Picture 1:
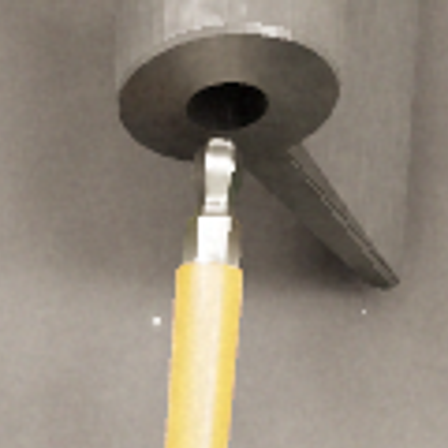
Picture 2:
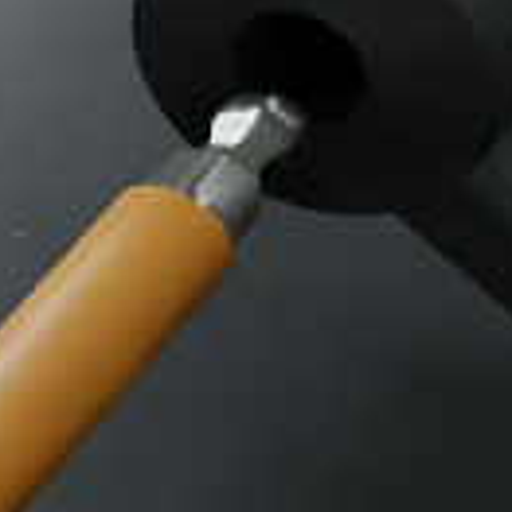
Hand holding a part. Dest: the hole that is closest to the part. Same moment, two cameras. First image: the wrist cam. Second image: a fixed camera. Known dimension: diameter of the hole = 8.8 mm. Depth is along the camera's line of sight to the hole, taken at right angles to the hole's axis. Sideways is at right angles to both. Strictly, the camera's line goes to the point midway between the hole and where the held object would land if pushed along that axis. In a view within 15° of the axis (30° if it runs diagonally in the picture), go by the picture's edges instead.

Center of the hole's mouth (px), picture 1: [226, 107]
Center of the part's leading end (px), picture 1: [219, 145]
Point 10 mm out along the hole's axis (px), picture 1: [225, 215]
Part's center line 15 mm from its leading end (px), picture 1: [208, 302]
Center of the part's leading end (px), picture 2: [279, 114]
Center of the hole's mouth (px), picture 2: [296, 68]
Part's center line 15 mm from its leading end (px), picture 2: [148, 262]
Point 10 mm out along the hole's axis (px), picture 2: [213, 147]
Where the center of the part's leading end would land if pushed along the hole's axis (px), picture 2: [299, 95]
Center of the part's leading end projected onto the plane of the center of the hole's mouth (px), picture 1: [220, 118]
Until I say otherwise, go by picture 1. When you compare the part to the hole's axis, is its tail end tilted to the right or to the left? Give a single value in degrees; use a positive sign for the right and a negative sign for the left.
-5
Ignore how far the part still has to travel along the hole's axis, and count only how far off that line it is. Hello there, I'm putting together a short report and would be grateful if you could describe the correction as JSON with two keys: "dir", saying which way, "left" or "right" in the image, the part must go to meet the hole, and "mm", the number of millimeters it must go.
{"dir": "right", "mm": 0.7}
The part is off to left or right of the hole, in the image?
Left
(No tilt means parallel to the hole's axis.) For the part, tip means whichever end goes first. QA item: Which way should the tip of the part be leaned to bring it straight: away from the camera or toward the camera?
The tip should be leaned 7° away from the camera.
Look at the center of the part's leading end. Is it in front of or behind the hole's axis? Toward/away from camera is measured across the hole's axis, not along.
Behind
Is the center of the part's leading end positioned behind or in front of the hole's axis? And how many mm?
Behind, 2.0 mm
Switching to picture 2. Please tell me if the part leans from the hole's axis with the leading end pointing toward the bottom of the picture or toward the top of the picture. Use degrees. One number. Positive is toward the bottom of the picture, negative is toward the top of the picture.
-3
